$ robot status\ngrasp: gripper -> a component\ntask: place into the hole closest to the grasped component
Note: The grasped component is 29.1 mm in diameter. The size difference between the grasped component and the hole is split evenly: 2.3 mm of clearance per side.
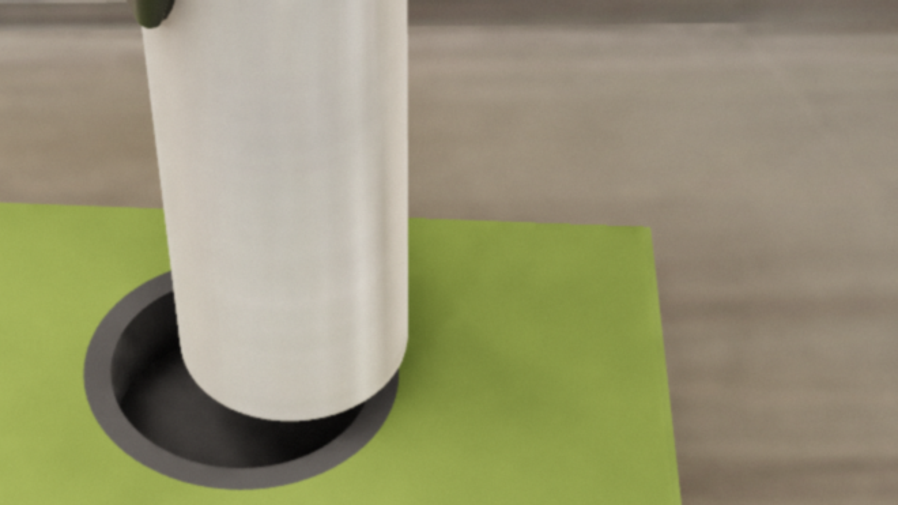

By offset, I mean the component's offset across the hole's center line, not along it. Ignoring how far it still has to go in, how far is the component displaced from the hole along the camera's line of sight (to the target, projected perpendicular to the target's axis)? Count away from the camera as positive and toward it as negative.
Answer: +1.7 mm

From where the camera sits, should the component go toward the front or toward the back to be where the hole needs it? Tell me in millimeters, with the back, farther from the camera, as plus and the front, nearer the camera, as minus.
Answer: -1.7 mm

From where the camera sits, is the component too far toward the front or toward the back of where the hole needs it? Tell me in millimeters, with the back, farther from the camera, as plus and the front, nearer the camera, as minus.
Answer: +1.7 mm

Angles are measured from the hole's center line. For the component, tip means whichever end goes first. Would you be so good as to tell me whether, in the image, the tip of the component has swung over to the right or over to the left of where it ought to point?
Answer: It has swung 3° over to the right.

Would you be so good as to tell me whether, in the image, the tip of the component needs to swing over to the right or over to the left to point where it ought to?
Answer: It needs to swing 3° over to the left.

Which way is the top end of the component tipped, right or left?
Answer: It's tipped left.

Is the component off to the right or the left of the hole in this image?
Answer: The right

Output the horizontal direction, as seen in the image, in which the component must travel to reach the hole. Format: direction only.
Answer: left
